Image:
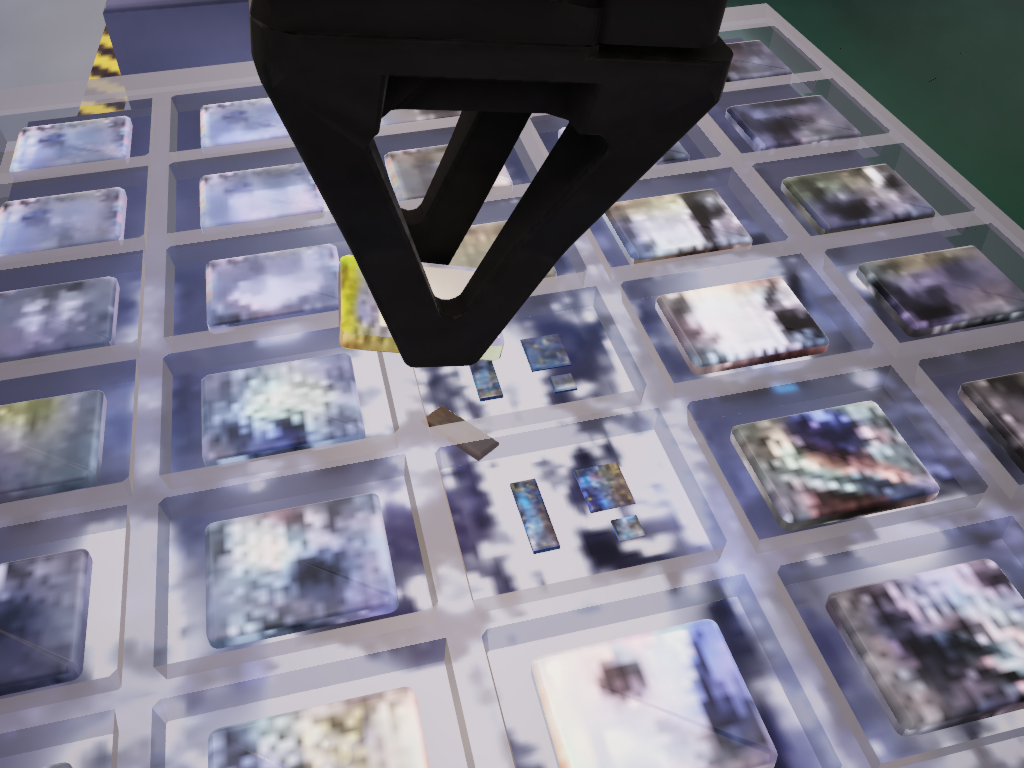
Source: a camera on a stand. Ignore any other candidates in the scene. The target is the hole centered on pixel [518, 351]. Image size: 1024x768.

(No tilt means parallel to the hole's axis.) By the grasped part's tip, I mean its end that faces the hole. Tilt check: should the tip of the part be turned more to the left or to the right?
right

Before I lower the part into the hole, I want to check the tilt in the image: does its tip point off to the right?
No

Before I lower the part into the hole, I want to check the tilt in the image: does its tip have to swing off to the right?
Yes

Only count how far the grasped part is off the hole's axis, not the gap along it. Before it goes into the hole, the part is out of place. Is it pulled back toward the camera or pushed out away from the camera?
Pulled back

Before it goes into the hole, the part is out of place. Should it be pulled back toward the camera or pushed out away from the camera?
Pushed out

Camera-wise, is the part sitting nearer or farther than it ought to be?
nearer

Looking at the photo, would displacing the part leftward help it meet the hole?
No

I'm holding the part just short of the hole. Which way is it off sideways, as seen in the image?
Left.

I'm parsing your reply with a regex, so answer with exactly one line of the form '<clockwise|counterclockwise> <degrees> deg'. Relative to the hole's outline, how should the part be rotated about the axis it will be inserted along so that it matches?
counterclockwise 6 deg

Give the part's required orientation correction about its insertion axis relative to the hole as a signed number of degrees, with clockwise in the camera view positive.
-6°
